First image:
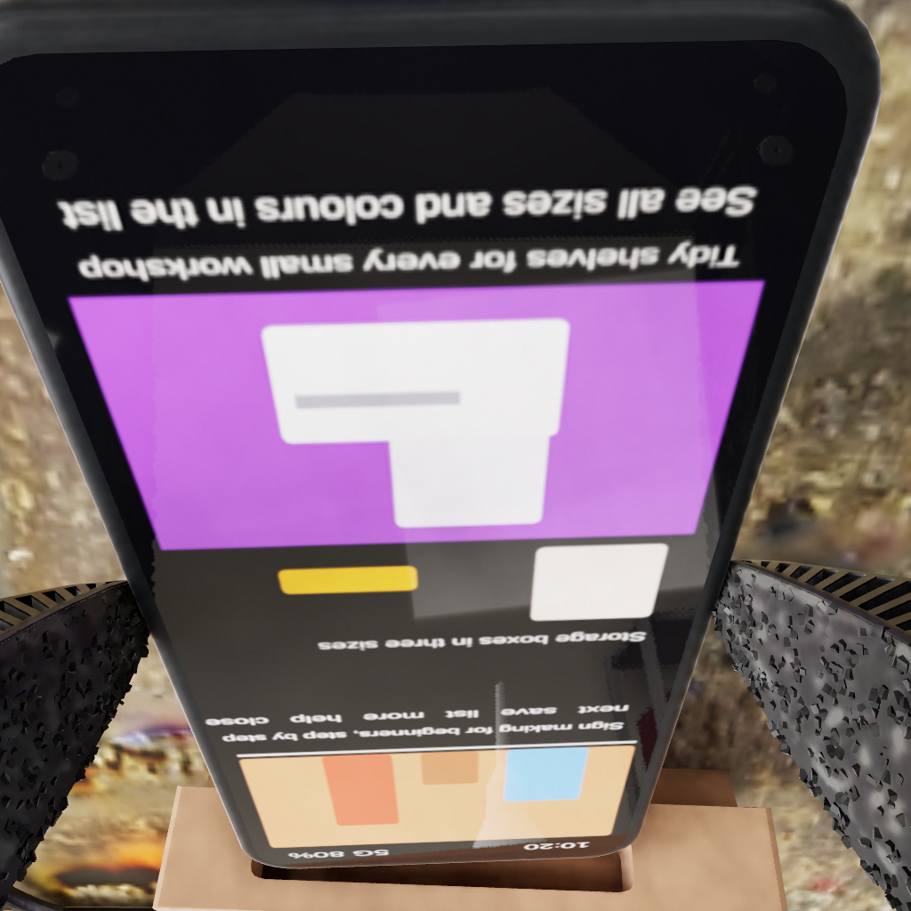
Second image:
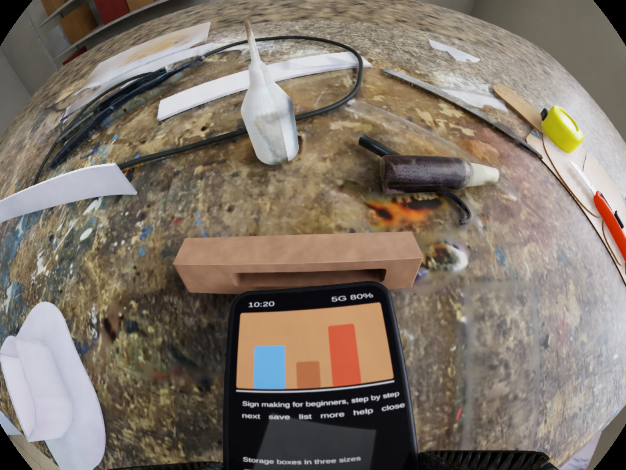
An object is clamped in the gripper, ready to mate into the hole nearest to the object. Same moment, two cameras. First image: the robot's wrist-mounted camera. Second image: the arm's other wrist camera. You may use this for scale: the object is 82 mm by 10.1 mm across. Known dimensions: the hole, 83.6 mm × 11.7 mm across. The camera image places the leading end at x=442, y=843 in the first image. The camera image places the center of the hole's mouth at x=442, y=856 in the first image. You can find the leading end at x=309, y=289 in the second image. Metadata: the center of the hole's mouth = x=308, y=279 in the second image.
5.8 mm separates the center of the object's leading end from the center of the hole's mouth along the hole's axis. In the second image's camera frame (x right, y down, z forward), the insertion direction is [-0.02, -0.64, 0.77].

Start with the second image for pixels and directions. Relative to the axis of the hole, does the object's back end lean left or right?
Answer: Right
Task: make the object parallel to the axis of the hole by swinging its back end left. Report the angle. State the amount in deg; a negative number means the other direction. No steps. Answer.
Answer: 2
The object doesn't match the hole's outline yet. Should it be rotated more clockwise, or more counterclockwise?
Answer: It should be rotated more clockwise.
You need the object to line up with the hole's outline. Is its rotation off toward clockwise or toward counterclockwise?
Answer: It's off toward counterclockwise.
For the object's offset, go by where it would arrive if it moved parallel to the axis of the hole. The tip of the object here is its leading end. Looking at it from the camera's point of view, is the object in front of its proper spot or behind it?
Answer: behind
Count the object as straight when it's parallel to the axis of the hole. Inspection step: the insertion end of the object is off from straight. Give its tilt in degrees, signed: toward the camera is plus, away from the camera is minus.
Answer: 10°
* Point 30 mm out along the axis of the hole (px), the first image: x=443, y=824
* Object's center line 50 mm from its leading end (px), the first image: x=437, y=726
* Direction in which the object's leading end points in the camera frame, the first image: [0.01, 0.72, 0.70]
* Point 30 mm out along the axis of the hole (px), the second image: x=309, y=329
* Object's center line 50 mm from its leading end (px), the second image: x=314, y=387
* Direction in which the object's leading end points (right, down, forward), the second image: [-0.05, -0.77, 0.64]
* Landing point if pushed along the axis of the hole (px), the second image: x=308, y=280
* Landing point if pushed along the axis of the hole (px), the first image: x=441, y=848
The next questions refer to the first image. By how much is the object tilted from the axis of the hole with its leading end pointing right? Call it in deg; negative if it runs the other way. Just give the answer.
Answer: 1
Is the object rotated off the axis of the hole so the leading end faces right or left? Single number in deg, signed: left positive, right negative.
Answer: -1
